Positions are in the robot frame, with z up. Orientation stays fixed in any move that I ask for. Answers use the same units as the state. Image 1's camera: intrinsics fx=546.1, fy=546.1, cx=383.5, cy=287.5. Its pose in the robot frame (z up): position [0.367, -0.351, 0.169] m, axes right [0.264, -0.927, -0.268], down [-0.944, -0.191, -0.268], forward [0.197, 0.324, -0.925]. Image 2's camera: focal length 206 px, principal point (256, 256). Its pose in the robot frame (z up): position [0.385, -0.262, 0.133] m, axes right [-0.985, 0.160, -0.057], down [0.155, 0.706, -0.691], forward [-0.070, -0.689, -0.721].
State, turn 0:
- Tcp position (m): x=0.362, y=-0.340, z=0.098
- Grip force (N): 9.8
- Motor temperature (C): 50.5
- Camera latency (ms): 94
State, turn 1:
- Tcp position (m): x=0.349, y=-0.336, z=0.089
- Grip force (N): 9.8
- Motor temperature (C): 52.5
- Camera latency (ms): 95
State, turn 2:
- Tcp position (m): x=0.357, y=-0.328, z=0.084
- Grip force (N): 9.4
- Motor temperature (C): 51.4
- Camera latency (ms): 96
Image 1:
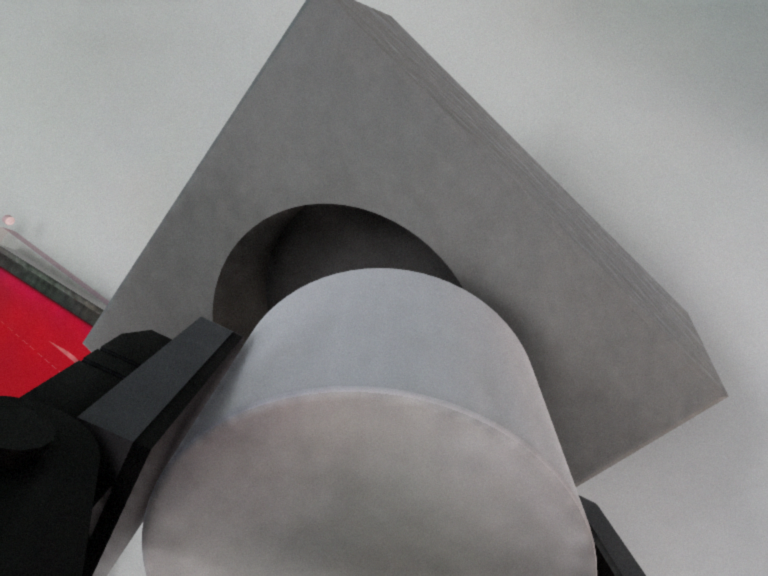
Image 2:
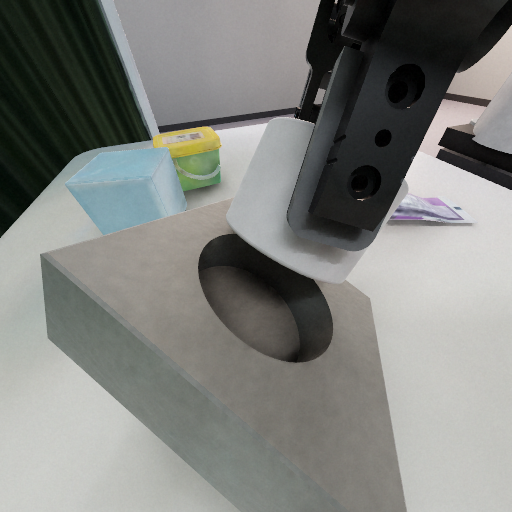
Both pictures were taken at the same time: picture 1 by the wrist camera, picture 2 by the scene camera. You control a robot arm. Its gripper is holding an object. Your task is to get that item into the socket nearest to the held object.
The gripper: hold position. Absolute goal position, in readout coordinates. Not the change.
x=0.357, y=-0.328, z=0.084

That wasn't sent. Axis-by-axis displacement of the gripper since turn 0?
x=-0.005, y=0.012, z=-0.014

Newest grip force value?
9.4 N
